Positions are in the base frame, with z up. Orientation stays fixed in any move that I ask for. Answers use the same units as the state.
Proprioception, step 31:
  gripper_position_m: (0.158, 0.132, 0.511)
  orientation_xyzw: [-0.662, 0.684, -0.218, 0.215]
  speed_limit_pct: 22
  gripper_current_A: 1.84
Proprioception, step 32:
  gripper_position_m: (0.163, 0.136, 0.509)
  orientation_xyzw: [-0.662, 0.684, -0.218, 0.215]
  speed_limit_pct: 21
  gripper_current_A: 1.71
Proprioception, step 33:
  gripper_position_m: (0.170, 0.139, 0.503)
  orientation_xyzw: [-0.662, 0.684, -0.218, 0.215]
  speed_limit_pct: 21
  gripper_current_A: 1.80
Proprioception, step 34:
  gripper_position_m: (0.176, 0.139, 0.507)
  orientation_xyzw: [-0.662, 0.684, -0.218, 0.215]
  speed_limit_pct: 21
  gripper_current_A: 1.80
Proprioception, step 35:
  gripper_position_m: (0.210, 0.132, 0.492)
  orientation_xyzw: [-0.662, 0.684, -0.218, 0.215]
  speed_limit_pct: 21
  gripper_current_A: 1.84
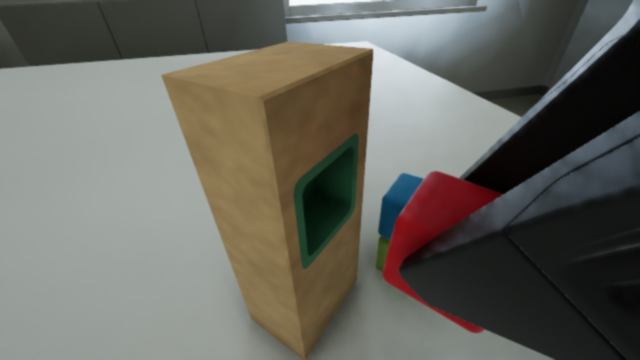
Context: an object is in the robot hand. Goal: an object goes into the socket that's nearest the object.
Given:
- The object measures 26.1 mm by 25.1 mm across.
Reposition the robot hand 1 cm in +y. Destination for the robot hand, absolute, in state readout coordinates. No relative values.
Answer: (0.210, 0.142, 0.492)
